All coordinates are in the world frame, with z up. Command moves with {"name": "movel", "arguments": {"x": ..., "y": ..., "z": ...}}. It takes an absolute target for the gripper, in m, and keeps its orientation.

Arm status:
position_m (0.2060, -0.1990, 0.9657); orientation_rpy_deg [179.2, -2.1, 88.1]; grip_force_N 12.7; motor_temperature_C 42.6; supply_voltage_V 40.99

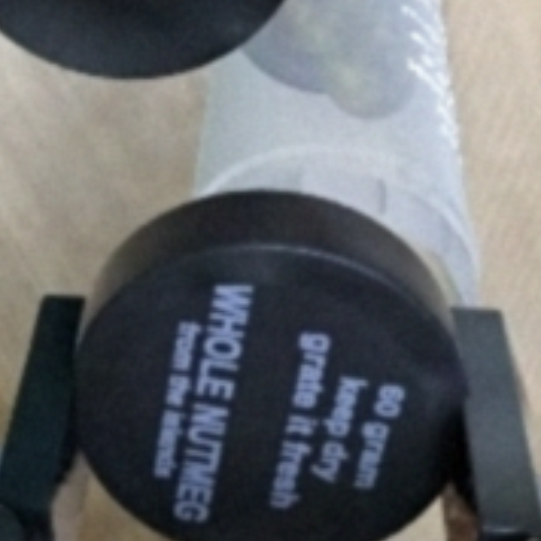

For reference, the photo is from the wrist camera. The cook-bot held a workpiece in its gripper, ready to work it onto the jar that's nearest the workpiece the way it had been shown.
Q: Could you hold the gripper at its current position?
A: {"name": "movel", "arguments": {"x": 0.2060, "y": -0.1990, "z": 0.9657}}

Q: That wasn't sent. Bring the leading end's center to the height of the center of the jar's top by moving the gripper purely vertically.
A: {"name": "movel", "arguments": {"x": 0.2060, "y": -0.1990, "z": 0.9469}}

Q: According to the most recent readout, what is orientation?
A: [179.2, -2.1, 88.1]
